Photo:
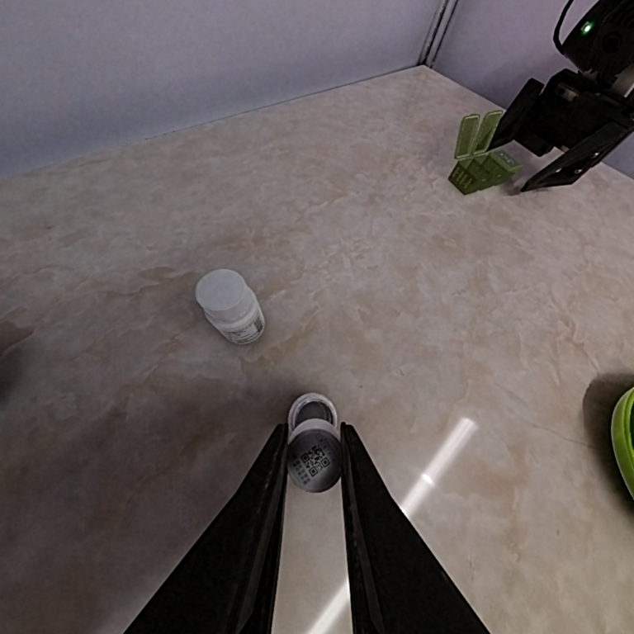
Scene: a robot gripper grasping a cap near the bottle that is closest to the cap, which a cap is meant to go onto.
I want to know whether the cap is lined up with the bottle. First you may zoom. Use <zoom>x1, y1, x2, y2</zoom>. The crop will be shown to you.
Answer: <zoom>220, 370, 410, 560</zoom>
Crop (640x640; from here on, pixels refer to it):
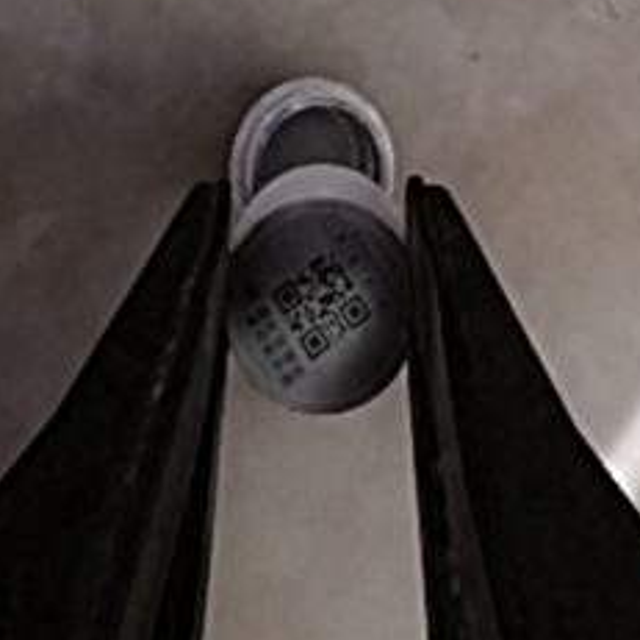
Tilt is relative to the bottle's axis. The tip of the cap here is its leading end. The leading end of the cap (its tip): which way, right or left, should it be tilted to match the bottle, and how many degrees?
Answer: Left, 6°
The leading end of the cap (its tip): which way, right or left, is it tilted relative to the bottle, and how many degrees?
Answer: Right, 6°
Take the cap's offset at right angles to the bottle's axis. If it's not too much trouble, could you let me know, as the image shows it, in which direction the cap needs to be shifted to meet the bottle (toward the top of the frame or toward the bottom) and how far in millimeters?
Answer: Toward the top of the frame, 11.1 mm
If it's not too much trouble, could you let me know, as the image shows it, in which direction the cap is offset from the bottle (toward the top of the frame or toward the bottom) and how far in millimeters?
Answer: Toward the bottom of the frame, 11.1 mm
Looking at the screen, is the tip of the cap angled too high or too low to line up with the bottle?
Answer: Too high
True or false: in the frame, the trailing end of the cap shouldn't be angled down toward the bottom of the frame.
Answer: True
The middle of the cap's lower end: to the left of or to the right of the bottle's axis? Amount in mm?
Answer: Left, 0.3 mm
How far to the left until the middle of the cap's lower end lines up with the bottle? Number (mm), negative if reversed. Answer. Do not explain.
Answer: -0.3
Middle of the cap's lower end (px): (322, 263)
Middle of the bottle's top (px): (321, 173)
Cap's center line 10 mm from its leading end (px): (321, 299)
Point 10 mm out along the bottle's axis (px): (327, 178)
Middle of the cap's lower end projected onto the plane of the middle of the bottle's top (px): (319, 257)
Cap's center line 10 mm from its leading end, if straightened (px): (329, 278)
